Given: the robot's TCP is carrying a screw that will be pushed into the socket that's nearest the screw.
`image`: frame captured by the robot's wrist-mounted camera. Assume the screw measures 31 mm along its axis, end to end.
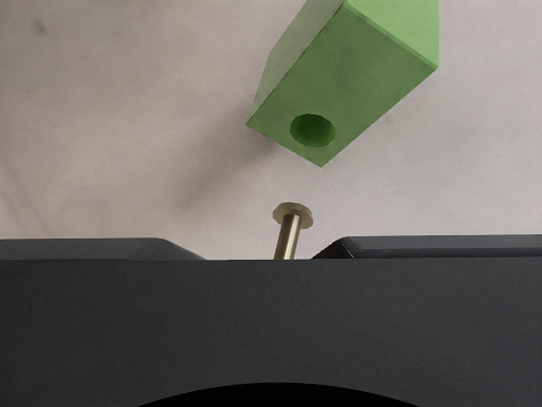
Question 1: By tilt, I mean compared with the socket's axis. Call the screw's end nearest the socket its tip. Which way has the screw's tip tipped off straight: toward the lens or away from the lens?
Toward the lens, by 5°.
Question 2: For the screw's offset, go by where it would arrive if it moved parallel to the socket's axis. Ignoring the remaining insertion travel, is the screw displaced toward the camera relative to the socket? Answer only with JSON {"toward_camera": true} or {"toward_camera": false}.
{"toward_camera": true}
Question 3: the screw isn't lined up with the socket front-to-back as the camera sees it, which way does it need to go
back, away from the camera
